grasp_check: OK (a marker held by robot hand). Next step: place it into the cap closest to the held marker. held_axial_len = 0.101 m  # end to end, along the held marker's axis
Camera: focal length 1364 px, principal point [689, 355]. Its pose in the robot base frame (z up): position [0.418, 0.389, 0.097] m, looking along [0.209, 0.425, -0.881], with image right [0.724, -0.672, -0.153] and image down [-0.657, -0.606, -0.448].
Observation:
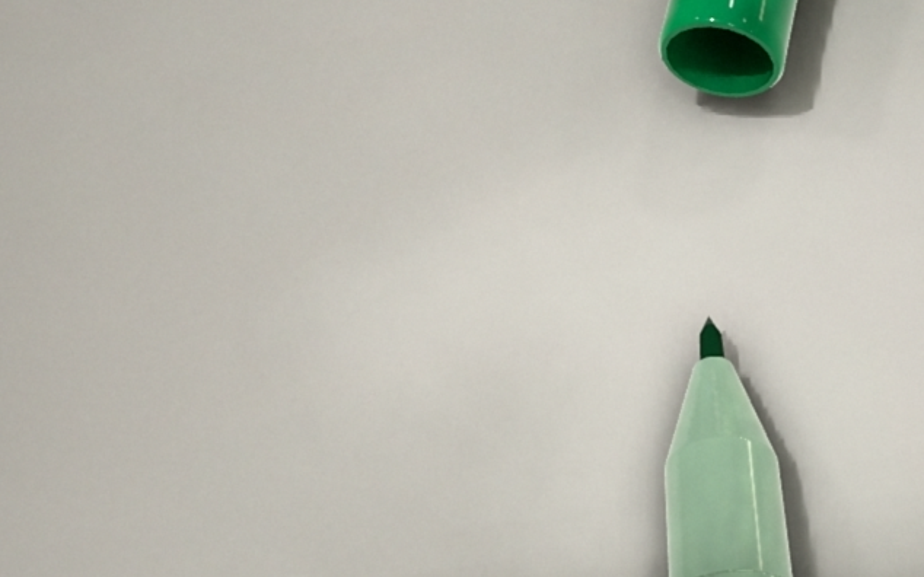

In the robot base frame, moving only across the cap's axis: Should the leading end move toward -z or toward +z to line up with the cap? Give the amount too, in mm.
+z, 4.5 mm
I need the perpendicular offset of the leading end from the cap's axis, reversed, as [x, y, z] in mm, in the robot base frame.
[-1.6, 1.9, 4.5]
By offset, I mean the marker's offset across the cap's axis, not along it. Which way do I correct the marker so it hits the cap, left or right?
left
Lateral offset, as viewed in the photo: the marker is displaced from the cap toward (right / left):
Right
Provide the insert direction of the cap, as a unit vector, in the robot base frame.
[0.81, 0.58, 0.04]
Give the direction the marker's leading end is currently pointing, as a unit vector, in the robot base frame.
[0.61, 0.78, -0.15]
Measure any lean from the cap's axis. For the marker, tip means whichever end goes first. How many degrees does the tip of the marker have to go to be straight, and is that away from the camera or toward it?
14.8°, toward the camera
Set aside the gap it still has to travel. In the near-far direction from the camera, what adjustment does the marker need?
Move it nearer the camera.
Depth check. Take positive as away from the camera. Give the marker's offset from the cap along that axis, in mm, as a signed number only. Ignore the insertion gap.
+3.8
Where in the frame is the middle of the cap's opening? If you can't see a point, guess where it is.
[719, 61]
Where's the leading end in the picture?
[708, 315]
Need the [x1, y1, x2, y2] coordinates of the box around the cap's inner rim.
[666, 26, 773, 93]
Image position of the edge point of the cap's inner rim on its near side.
[725, 28]
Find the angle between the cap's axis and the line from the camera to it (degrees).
55.5°
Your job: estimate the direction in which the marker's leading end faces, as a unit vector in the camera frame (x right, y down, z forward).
[-0.06, -0.81, 0.59]
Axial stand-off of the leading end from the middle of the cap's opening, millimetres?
20.9 mm
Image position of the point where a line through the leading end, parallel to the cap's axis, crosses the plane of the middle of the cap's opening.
[754, 95]
